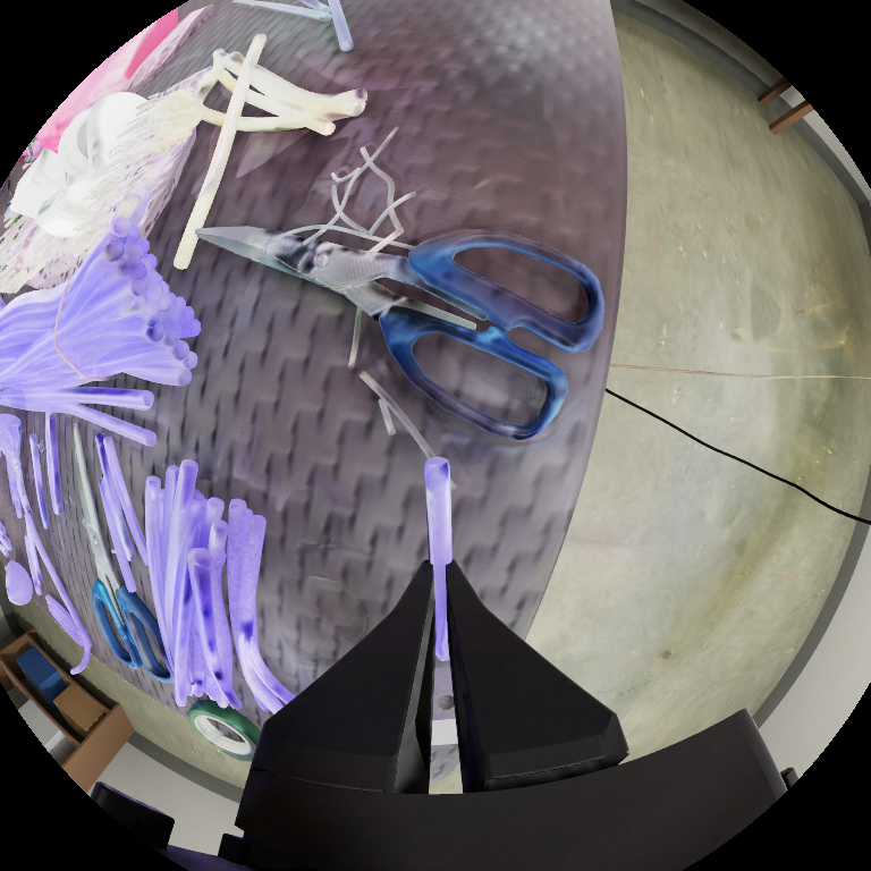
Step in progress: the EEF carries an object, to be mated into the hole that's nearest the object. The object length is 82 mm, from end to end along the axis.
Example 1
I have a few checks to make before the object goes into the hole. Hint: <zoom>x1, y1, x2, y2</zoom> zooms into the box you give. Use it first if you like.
<zoom>370, 590, 520, 740</zoom>
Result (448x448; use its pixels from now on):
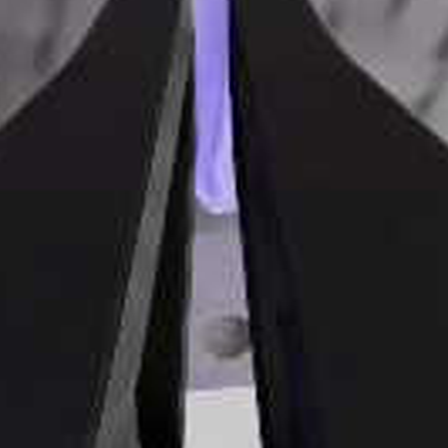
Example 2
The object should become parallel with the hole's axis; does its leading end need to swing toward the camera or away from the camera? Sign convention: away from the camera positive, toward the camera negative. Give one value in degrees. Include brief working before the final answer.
If it were straight, the object would be seen about 33° from end-on
It's seen about 37° from end-on
Its tail end leans 37 - 33 = 4° away from the camera, so its leading end points toward the camera
Final answer: +4
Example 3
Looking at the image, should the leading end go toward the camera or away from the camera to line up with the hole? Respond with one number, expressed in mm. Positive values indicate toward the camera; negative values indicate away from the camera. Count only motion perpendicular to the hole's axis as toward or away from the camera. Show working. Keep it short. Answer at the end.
Leading end at (222, 200), hole at (228, 336)
Gap along the axis ≈ 30.2 mm
Pushed straight in, it lands at (224, 300)
Its miss has a component of 36.0 px away from the camera
Scale that way ≈ 5.56 px/mm
Offset = 36.0 / 5.56 = 6.5 mm
Final answer: +6.5
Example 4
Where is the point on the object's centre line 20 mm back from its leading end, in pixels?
(218, 101)
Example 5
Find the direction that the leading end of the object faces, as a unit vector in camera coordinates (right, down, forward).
[0.04, 0.96, 0.28]
